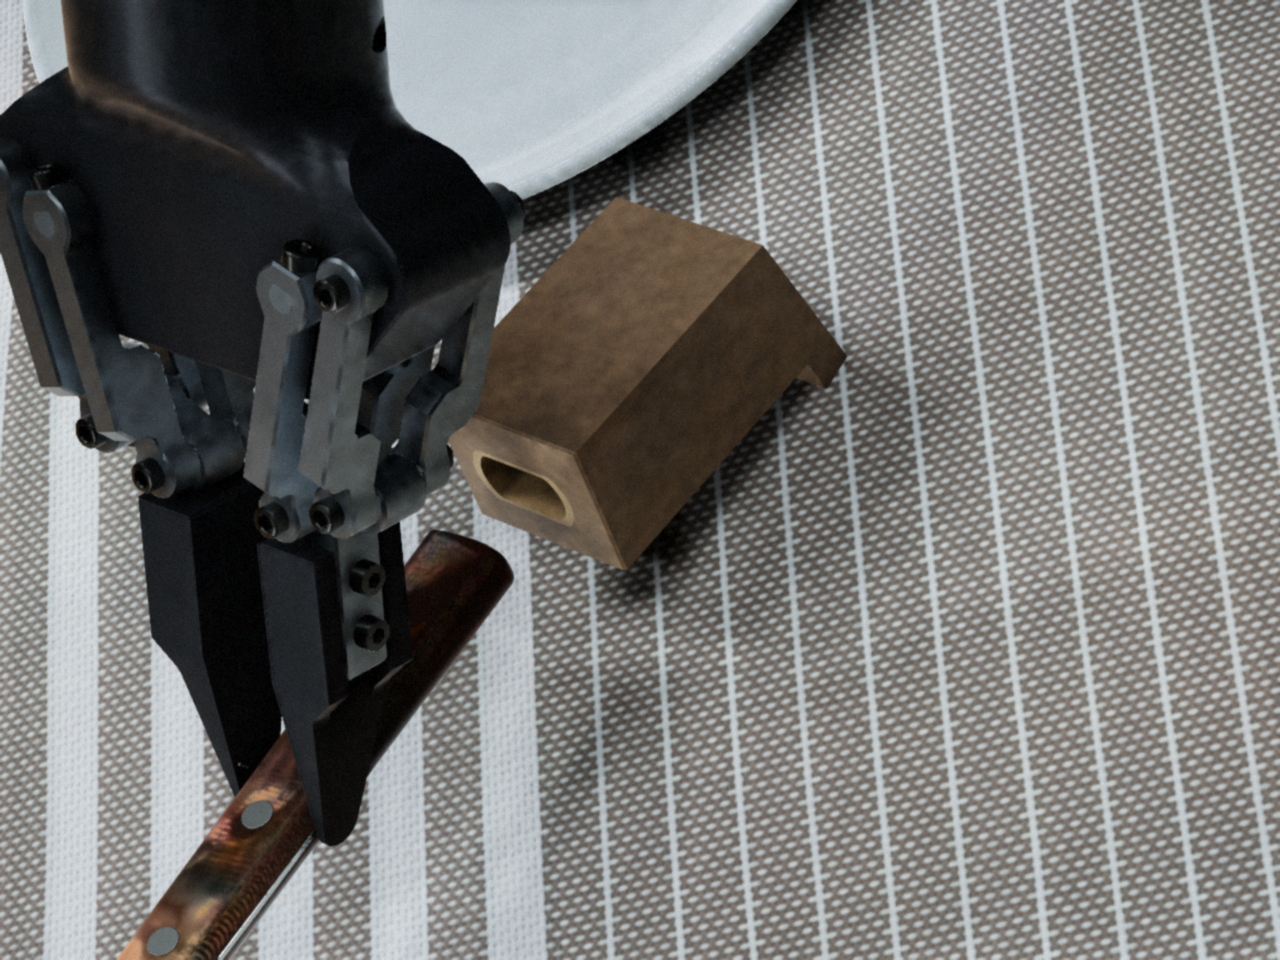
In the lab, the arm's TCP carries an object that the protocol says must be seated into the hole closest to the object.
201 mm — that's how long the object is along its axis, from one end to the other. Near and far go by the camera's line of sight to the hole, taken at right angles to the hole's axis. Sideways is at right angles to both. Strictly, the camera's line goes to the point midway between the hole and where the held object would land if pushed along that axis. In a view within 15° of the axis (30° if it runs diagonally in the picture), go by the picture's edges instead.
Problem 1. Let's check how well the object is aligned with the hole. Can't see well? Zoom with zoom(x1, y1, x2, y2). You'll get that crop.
zoom(320, 410, 600, 690)
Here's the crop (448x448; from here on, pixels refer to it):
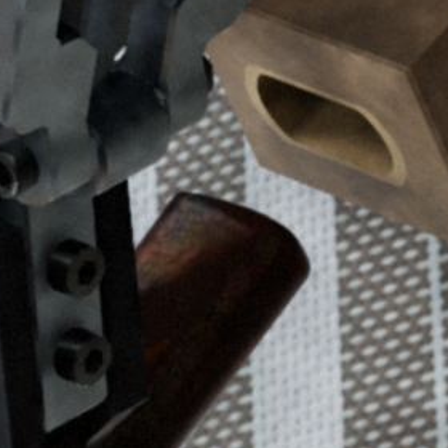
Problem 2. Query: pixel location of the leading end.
(253, 220)
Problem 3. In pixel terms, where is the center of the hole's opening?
(324, 125)
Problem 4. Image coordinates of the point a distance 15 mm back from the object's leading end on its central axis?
(176, 324)
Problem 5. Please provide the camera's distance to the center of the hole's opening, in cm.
75.5 cm
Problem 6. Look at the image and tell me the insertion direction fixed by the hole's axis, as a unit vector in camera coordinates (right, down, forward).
[0.60, -0.68, 0.42]
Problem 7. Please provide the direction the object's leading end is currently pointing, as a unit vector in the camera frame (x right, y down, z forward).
[0.54, -0.74, 0.41]
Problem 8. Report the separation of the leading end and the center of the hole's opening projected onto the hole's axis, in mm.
9.3 mm
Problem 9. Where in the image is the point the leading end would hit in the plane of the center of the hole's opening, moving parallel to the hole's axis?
(306, 161)
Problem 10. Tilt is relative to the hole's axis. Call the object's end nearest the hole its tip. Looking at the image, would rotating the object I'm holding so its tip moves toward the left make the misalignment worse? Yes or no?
Yes
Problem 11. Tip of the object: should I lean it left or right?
Right.
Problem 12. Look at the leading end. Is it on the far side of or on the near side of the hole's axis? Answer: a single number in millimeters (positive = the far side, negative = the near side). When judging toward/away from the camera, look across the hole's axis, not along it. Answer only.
+10.5
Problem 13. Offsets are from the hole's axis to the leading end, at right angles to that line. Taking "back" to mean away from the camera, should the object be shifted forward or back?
forward
